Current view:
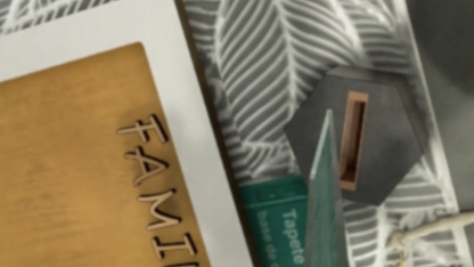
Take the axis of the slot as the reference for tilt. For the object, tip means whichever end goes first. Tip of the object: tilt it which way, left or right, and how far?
13° to the right
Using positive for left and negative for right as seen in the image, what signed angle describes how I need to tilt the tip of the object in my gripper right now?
-13°
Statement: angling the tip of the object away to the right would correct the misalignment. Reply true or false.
true
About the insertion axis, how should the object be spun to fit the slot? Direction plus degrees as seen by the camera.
CCW 7°
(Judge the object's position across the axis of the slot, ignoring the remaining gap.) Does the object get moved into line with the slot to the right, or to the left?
right
